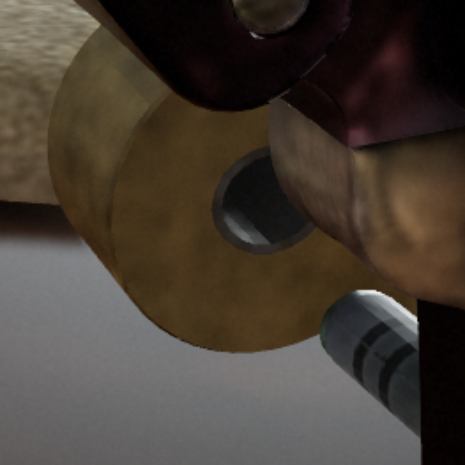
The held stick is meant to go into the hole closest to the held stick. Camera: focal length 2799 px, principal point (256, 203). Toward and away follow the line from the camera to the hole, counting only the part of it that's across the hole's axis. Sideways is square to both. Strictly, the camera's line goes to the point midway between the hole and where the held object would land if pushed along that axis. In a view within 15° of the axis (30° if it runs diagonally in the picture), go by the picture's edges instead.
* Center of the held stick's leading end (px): (357, 326)
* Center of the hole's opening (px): (271, 200)
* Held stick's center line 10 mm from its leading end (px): (401, 363)
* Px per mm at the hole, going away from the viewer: 8.8
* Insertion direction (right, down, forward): [-0.36, -0.39, 0.85]
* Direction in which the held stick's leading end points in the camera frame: [-0.34, -0.28, 0.90]
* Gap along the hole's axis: 26 mm
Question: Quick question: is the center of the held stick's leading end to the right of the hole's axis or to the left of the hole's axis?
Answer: Left
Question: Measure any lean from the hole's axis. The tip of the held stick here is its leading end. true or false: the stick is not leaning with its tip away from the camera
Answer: false
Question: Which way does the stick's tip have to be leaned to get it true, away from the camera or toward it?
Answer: Toward
